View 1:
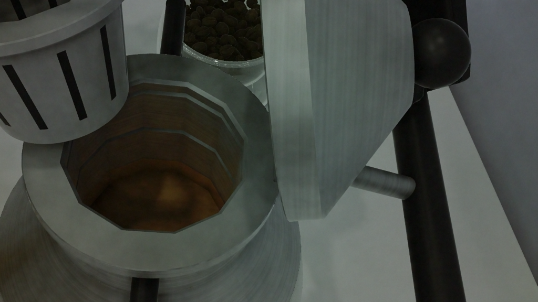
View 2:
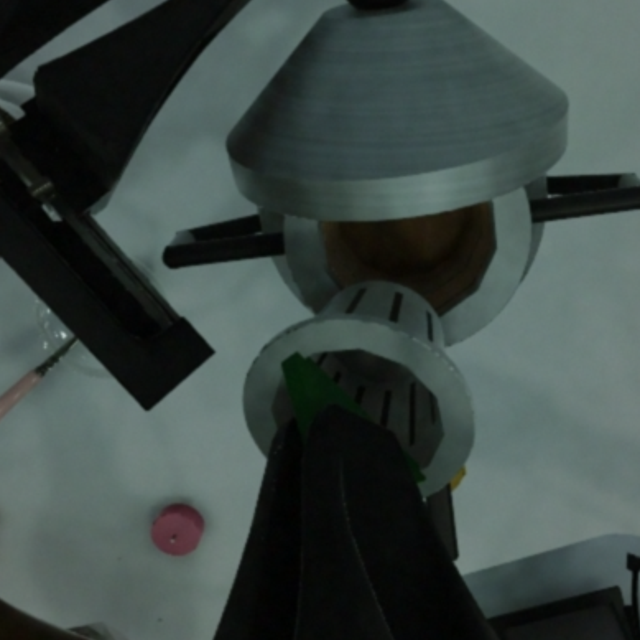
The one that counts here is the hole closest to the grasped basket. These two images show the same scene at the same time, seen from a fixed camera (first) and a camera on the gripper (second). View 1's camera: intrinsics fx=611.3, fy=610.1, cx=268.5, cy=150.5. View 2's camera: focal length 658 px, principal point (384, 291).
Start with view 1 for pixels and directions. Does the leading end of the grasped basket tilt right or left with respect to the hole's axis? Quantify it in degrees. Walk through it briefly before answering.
Leading end at (63, 97)
20 mm back along its center line: (38, 35)
If it were straight, that would be at (54, 45)
The difference has a component of 16.1 px left
At about 4.47 px/mm, that's 16.1 / 4.47 = 3.6 mm
Its back end leans asin(3.6 / 20) = 10° that way, so its leading end points right
So: Right, 10 degrees
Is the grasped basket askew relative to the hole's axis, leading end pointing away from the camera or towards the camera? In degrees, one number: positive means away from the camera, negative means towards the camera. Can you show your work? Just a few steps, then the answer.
Leading end at (63, 97)
20 mm back along its center line: (38, 35)
If it were straight, that would be at (54, 45)
The difference has a component of 13.4 px away from the camera
At about 3.15 px/mm, that's 13.4 / 3.15 = 4.3 mm
Its back end leans asin(4.3 / 20) = 12° that way, so its leading end points towards the camera
So: -12
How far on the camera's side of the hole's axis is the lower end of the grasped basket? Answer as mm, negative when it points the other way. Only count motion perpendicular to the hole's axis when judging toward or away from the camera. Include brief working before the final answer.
Leading end at (63, 97), hole at (158, 149)
Gap along the axis ≈ 4.8 mm
Pushed straight in, it lands at (65, 108)
Its miss has a component of 46.9 px away from the camera
Scale that way ≈ 3.08 px/mm
Offset = 46.9 / 3.08 = 15.2 mm
So: -15.2
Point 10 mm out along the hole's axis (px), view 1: (158, 128)
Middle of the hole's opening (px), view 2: (407, 236)
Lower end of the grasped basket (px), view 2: (381, 334)
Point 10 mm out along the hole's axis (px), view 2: (408, 243)
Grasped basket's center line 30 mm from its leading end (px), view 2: (361, 402)
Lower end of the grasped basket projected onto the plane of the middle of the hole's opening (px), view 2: (381, 329)
